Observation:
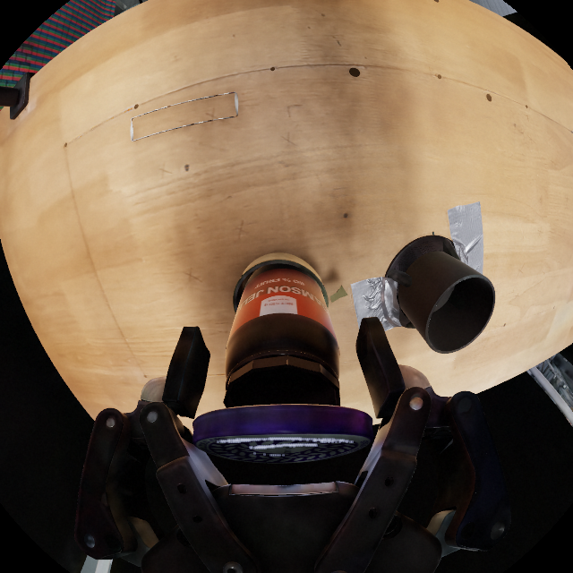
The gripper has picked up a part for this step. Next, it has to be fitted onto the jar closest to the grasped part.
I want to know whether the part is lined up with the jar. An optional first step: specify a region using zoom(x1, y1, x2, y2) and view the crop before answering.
zoom(100, 170, 440, 510)
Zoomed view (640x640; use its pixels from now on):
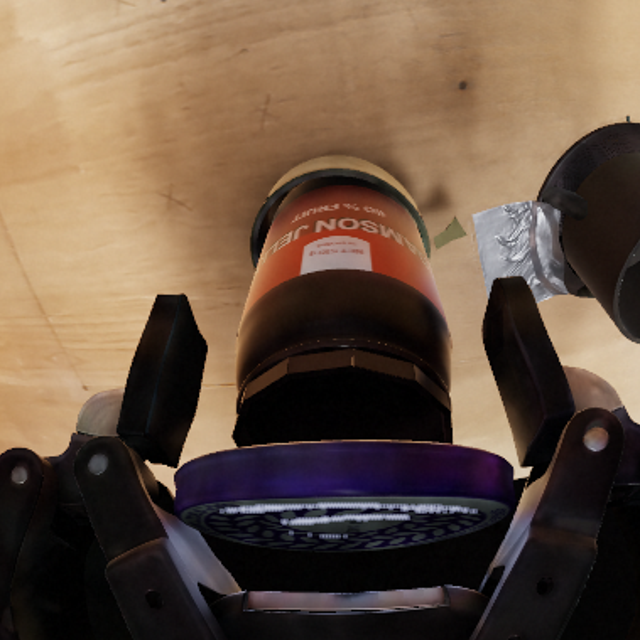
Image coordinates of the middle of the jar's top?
x=344, y=446
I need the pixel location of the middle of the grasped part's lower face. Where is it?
x=344, y=495
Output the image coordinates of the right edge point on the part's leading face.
x=505, y=482
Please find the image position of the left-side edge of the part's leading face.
x=182, y=488
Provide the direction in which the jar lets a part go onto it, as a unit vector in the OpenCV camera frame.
[-0.01, -0.41, 0.91]
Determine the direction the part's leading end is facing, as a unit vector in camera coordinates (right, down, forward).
[-0.03, -0.67, 0.74]
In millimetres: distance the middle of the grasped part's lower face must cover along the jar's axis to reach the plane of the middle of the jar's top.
28.0 mm
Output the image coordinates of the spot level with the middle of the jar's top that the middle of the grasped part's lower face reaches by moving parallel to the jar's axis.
x=344, y=399
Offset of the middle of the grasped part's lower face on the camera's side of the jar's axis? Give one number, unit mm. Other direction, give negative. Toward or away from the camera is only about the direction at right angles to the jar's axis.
19.0
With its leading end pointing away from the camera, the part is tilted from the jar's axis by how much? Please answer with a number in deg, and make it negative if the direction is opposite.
-18
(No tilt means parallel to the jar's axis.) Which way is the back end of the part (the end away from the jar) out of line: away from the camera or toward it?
Away from the camera
